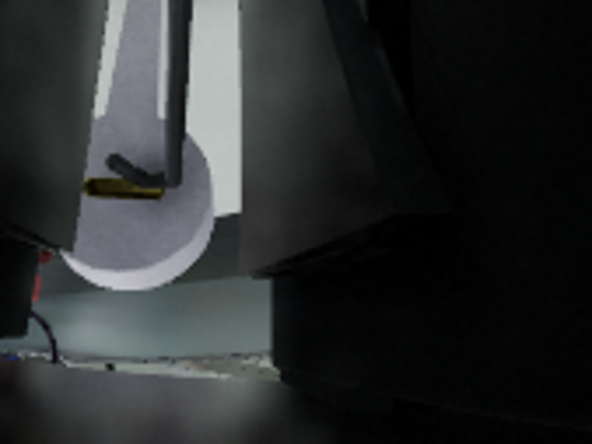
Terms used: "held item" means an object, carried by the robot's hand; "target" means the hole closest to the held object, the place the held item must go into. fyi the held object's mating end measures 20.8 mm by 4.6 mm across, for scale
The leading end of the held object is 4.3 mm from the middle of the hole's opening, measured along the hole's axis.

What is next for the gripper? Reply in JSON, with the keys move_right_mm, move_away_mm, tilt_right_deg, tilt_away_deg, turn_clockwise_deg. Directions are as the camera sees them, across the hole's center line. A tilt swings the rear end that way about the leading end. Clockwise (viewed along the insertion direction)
{"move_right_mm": -6.6, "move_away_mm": 2.9, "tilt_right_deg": -6, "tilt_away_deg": 0, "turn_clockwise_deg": -6}
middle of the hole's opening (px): [122, 188]
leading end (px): [145, 184]
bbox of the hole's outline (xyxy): [84, 178, 161, 199]
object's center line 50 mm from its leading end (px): [143, 98]
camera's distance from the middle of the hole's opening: 22.9 cm
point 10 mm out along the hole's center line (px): [117, 176]
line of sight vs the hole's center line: 22°
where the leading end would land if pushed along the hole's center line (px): [147, 189]
